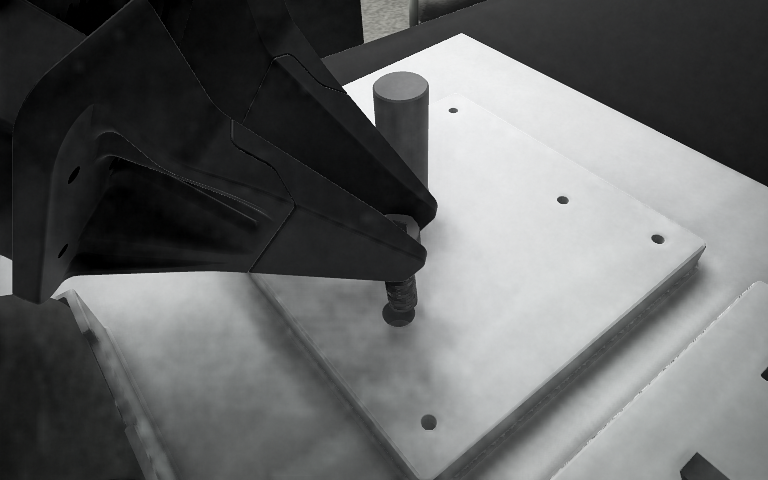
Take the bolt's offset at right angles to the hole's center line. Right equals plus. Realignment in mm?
-1.4 mm
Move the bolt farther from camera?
No
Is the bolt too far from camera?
Yes
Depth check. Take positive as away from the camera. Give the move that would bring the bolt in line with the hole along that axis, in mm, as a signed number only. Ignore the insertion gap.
-3.1
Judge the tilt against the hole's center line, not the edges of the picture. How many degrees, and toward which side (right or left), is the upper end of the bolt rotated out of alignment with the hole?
3° to the left
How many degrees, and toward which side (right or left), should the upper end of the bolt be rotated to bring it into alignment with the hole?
3° to the right
